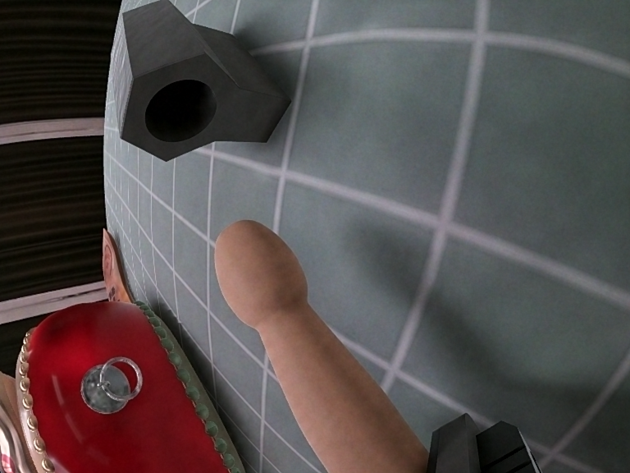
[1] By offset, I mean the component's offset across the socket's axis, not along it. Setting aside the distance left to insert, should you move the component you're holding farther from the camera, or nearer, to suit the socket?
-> Nearer

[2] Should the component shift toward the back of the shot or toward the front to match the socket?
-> Toward the front

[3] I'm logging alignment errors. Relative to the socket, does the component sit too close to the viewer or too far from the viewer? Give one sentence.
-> It sits too far from the viewer.
